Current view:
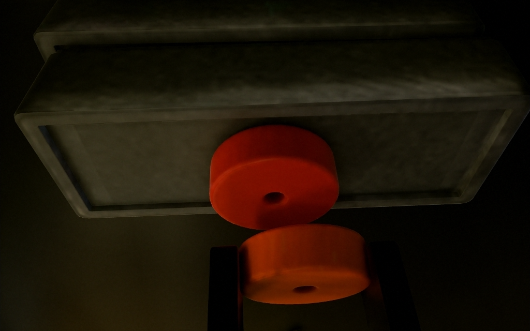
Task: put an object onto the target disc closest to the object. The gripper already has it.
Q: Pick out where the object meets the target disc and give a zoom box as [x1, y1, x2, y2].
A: [160, 71, 420, 331]
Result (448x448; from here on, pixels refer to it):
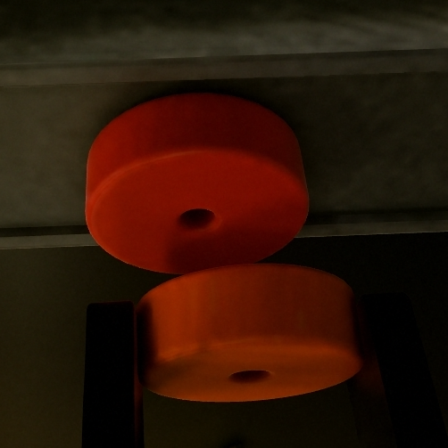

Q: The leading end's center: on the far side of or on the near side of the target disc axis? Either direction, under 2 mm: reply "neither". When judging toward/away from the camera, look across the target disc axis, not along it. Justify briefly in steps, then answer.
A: Leading end at (243, 303), target disc at (197, 222)
Gap along the axis ≈ 8.0 mm
Pushed straight on, it lands at (239, 258)
Its miss has a component of 39.1 px to the far side
Scale that way ≈ 3.36 px/mm
Offset = 39.1 / 3.36 = 11.6 mm
Answer: far side

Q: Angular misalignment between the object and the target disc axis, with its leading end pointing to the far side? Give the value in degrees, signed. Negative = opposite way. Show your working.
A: Leading end at (243, 303)
10 mm back along its center line: (249, 366)
If it were straight, that would be at (249, 363)
The difference has a component of 3.6 px to the far side
At about 2.67 px/mm, that's 3.6 / 2.67 = 1.3 mm
Its back end leans asin(1.3 / 10) = 7° that way, so its leading end points to the near side
Answer: -7

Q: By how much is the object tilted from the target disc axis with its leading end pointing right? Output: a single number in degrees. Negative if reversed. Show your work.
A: Leading end at (243, 303)
10 mm back along its center line: (249, 366)
If it were straight, that would be at (249, 363)
The difference has a component of 0.4 px right
At about 6.71 px/mm, that's 0.4 / 6.71 = 0.1 mm
Its back end leans asin(0.1 / 10) = 1° that way, so its leading end points left
Answer: -1

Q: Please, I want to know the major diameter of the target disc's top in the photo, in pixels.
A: 225

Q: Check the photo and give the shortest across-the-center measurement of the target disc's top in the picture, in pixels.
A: 123

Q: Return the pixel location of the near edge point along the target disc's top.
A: (189, 152)

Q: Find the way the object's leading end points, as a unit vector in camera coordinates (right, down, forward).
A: [-0.05, -0.86, 0.50]

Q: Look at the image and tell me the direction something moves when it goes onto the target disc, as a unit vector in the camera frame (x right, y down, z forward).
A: [-0.03, -0.79, 0.61]
